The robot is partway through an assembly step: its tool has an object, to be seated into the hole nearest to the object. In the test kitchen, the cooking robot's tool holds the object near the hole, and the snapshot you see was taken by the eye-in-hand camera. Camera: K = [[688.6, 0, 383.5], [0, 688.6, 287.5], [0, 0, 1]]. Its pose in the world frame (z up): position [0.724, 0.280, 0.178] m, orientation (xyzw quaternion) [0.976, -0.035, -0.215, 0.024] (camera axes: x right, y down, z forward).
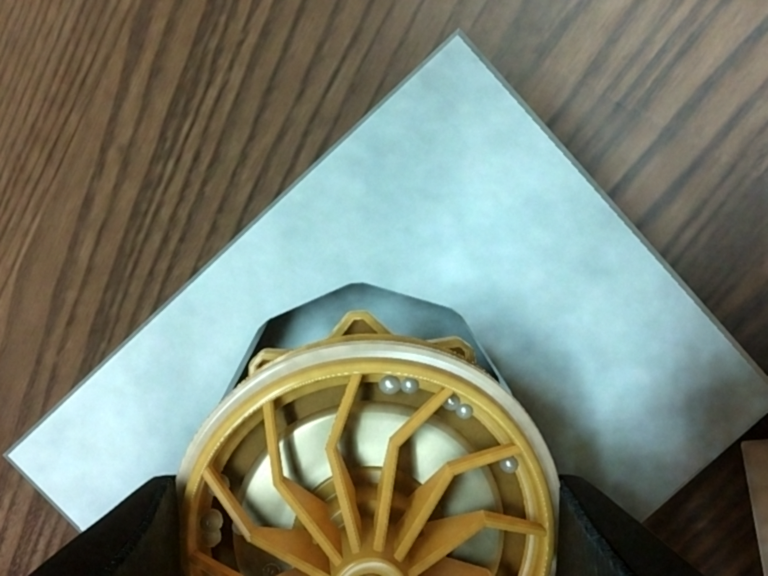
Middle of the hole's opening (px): (366, 431)
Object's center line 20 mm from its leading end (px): (366, 524)
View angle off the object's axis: 23 deg
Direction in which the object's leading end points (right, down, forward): [-0.02, -0.15, 0.99]
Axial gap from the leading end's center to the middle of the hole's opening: 7.2 mm
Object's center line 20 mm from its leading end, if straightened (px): (366, 514)
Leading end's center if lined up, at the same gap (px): (365, 444)
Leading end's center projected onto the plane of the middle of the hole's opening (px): (368, 449)
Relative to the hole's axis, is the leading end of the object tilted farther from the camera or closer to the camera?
Closer
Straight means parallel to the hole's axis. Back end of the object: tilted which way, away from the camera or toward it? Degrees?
Away from the camera, 4°
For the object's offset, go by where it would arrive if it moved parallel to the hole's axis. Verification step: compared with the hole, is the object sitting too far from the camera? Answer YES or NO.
YES
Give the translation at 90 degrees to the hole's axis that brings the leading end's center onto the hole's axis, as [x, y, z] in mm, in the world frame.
[-0.1, 3.2, 0.2]
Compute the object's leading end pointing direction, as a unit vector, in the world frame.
[-0.42, 0.12, -0.90]
